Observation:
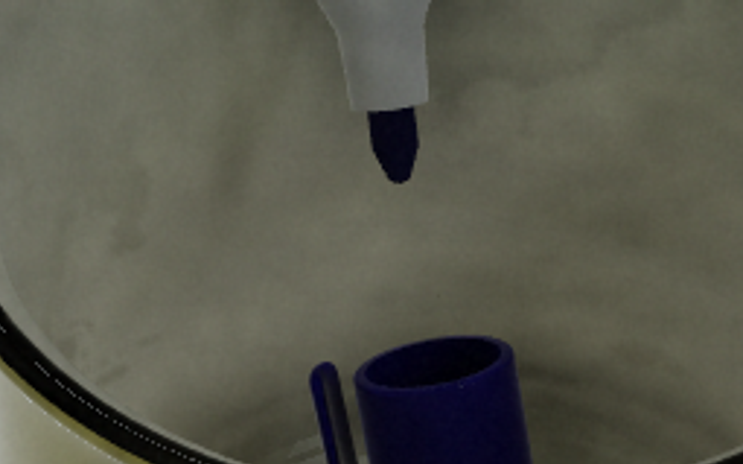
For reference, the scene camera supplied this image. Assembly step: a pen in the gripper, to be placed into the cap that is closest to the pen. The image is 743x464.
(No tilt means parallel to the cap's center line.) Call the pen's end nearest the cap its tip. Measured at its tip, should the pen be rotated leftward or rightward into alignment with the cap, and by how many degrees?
Rightward, 3°

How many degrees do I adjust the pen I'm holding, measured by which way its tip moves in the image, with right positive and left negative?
3°

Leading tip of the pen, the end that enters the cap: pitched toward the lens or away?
Toward the lens

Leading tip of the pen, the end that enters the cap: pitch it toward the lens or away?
Away

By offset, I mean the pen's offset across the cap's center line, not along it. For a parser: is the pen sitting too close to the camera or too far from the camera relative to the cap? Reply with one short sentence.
It is too close to the camera.

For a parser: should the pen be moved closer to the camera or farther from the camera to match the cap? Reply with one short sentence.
It should be moved farther from the camera.
